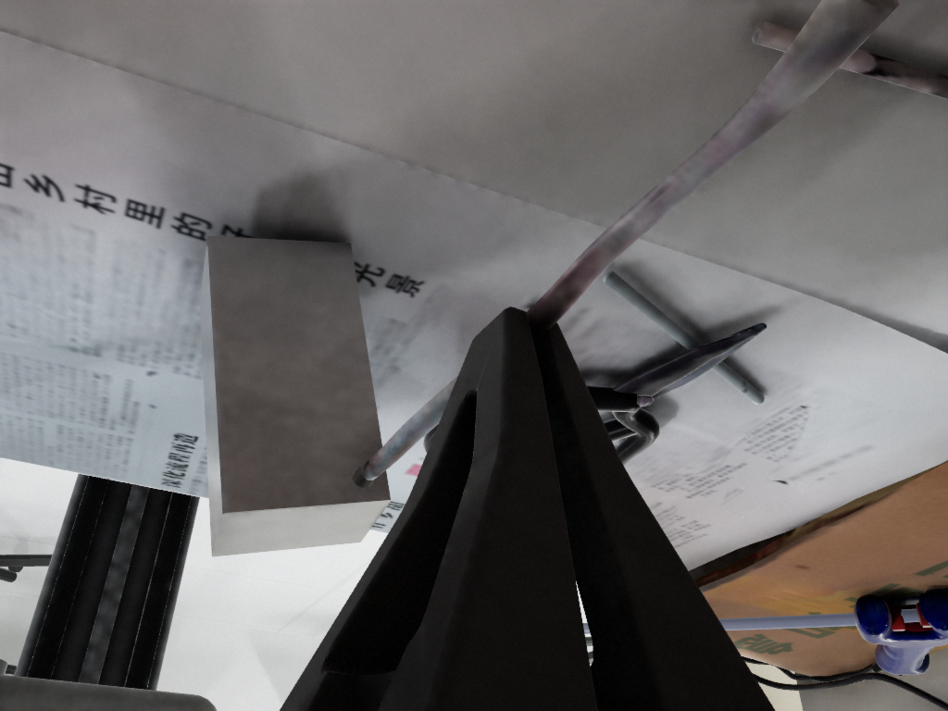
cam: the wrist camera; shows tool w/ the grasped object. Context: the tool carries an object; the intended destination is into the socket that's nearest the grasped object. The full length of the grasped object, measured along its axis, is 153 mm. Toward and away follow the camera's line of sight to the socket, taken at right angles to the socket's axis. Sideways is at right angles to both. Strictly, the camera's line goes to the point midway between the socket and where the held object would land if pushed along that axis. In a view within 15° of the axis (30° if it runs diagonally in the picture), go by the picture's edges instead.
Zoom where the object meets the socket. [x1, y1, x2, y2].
[310, 420, 410, 520]
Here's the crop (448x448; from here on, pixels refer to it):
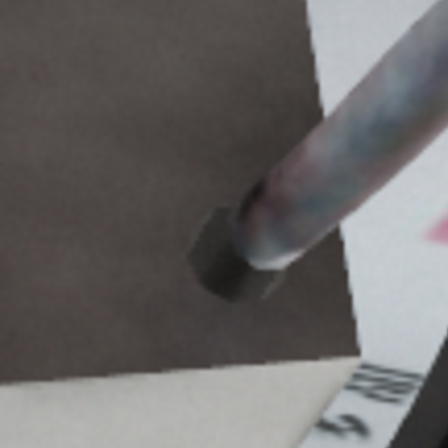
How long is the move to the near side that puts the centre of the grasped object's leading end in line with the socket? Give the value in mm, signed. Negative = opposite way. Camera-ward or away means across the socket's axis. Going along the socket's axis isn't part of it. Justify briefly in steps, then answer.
Leading end at [265, 230], socket at [238, 253]
Gap along the axis ≈ 6.0 mm
Pushed straight in, it lands at [241, 269]
Its miss has a component of 12.2 px to the near side
Scale that way ≈ 16.08 px/mm
Offset = 12.2 / 16.08 = 0.8 mm
Answer: -0.8
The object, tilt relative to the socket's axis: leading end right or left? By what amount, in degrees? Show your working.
Leading end at [265, 230]
20 mm back along its center line: [396, 106]
If it were straight, that would be at [355, 84]
The difference has a component of 46.2 px right
At about 19.37 px/mm, that's 46.2 / 19.37 = 2.4 mm
Its tail end leans asin(2.4 / 20) = 7° that way, so its leading end points left
Answer: left, 7°
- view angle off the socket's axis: 25°
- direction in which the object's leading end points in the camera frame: [-0.44, 0.43, 0.79]
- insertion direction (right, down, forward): [-0.34, 0.49, 0.80]
